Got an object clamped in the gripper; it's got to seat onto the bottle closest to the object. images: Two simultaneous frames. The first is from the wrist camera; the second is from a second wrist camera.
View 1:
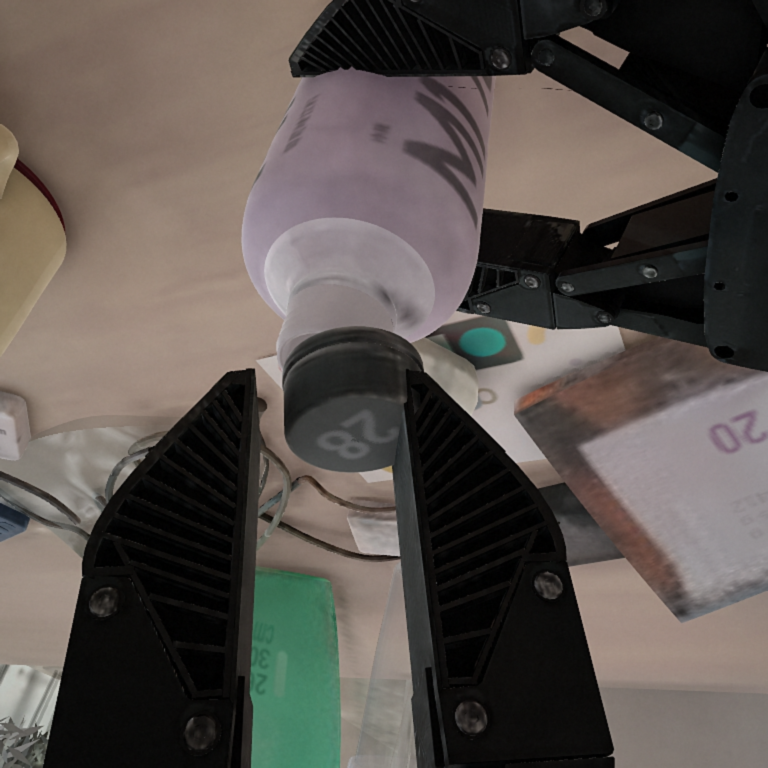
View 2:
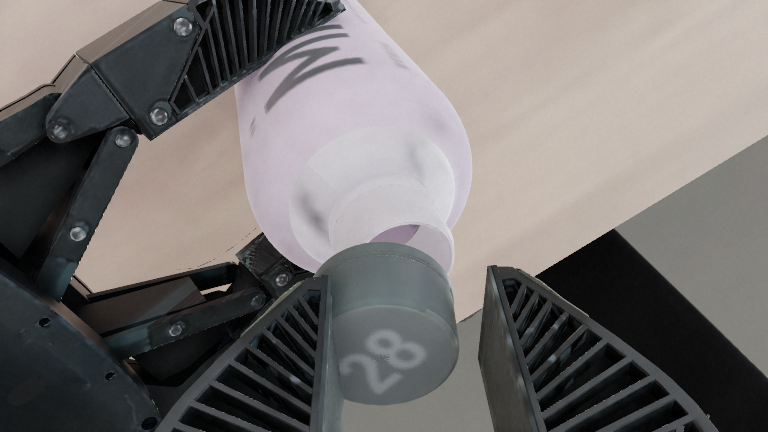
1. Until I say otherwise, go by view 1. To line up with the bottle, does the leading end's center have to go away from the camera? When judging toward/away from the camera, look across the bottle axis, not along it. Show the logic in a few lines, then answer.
View 1: leading end at (353, 372), bottle at (328, 366)
View 2: leading end at (380, 297), bottle at (402, 266)
Let g be the gap along the axis, d the offset away from view 1's camera, and s the offset to the right in view 1
s ≈ 5.7 mm
In view 1 it looks 0.0 mm out along the axis: 0.78 g + 0.63 d - 0.01 s = 0.0
In view 2 it looks 4.1 mm out along the axis: 0.67 g - 0.68 d - 0.31 s = 4.1
Solving: g = 3.9 mm, d = -4.8 mm
Final answer: Yes
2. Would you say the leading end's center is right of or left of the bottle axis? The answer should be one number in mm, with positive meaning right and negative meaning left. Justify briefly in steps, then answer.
Leading end at (353, 372), bottle at (328, 366)
Gap along the axis ≈ 3.9 mm
Pushed straight on, it lands at (356, 359)
Its miss has a component of 25.3 px right
Scale that way ≈ 4.46 px/mm
Offset = 25.3 / 4.46 = 5.7 mm
Final answer: +5.7
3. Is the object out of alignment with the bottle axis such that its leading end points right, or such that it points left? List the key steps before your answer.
Leading end at (353, 372)
10 mm back along its center line: (355, 409)
If it were straight, that would be at (344, 408)
The difference has a component of 10.5 px right
At about 4.78 px/mm, that's 10.5 / 4.78 = 2.2 mm
Its rear end leans asin(2.2 / 10) = 13° that way, so its leading end points left
Final answer: Left
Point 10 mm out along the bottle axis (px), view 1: (319, 400)
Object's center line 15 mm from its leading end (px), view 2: (382, 350)
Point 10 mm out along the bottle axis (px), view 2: (416, 296)
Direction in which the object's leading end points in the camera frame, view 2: [-0.03, -0.57, 0.82]
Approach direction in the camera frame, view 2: [-0.25, -0.54, 0.80]
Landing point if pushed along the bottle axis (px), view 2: (375, 285)
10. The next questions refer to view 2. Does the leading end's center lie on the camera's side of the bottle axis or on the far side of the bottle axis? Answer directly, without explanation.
Far side
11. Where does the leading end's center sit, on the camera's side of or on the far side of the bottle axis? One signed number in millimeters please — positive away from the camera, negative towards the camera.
+2.3
